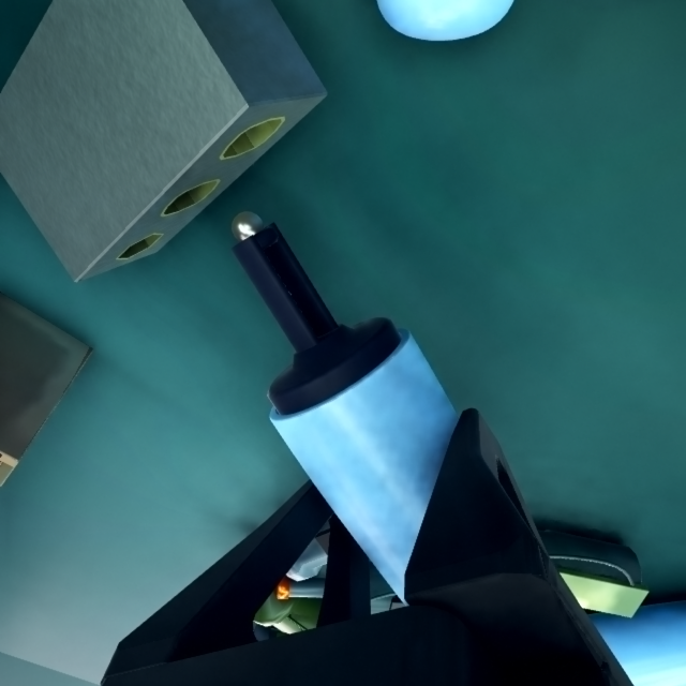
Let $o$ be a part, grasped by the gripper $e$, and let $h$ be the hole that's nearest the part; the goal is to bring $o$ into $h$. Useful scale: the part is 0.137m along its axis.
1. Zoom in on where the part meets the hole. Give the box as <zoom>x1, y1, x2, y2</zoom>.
<zoom>90, 100, 360, 370</zoom>
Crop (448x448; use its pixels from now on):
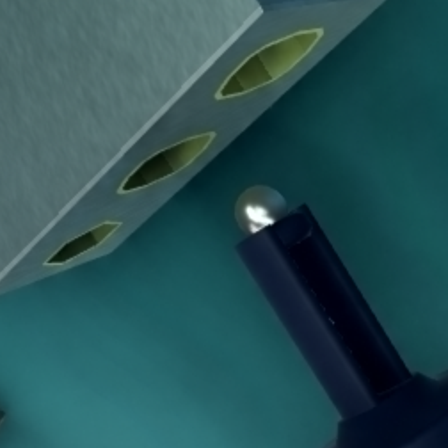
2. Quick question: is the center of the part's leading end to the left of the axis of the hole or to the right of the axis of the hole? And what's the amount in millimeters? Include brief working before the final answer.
Leading end at (247, 189), hole at (166, 163)
Gap along the axis ≈ 9.3 mm
Pushed straight in, it lands at (210, 131)
Its miss has a component of 53.8 px to the right
Scale that way ≈ 7.14 px/mm
Offset = 53.8 / 7.14 = 7.5 mm
So: 7.5 mm right
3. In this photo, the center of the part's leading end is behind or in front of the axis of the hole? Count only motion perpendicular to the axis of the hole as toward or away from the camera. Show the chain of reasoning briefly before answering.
Leading end at (247, 189), hole at (166, 163)
Gap along the axis ≈ 9.3 mm
Pushed straight in, it lands at (210, 131)
Its miss has a component of 3.4 px toward the viewer
Scale that way ≈ 1.73 px/mm
Offset = 3.4 / 1.73 = 2.0 mm
So: in front
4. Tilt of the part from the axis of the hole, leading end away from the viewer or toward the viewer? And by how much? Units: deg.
6° toward
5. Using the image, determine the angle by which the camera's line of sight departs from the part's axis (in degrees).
86
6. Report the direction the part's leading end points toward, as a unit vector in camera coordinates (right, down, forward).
[-0.52, -0.84, -0.19]
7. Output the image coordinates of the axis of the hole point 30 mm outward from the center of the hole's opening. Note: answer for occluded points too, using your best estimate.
(282, 342)
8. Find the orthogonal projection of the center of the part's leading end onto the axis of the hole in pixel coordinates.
(203, 219)
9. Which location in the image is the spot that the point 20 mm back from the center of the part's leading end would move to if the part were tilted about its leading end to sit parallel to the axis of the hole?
(324, 309)
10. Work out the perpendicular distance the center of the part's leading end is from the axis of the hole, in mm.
7.8
